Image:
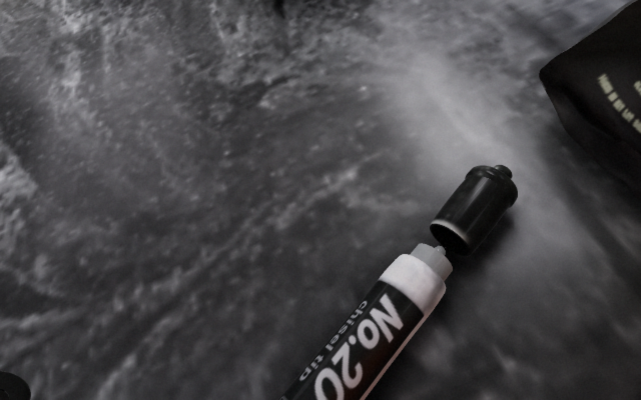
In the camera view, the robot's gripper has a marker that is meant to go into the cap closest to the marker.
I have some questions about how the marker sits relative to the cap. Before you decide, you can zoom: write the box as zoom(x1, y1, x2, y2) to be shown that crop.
zoom(330, 210, 520, 400)
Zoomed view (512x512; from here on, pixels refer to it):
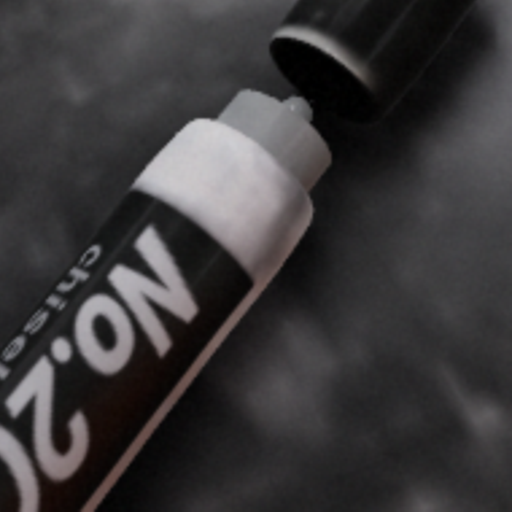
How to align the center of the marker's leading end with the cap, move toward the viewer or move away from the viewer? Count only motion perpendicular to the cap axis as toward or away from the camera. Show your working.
Leading end at [304, 101], cap at [322, 81]
Gap along the axis ≈ 4.0 mm
Pushed straight in, it lands at [325, 75]
Its miss has a component of 6.1 px toward the viewer
Scale that way ≈ 3.39 px/mm
Offset = 6.1 / 3.39 = 1.8 mm
Final answer: Away
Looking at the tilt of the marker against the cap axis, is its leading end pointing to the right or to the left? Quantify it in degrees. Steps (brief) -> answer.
Leading end at [304, 101]
50 mm back along its center line: [18, 460]
If it were straight, that would be at [20, 463]
The difference has a component of 3.4 px to the left
At about 10.29 px/mm, that's 3.4 / 10.29 = 0.3 mm
Its rear end leans asin(0.3 / 50) = 0° that way
Final answer: 0 degrees
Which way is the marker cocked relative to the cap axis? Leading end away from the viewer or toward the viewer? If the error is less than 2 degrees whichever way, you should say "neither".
neither
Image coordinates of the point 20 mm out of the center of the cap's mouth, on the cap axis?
[219, 213]
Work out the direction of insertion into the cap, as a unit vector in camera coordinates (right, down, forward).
[0.65, -0.71, 0.28]
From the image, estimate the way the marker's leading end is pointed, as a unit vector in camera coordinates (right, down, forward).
[0.66, -0.69, 0.30]
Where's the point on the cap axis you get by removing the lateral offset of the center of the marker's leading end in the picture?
[302, 106]
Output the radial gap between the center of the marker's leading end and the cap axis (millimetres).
1.8
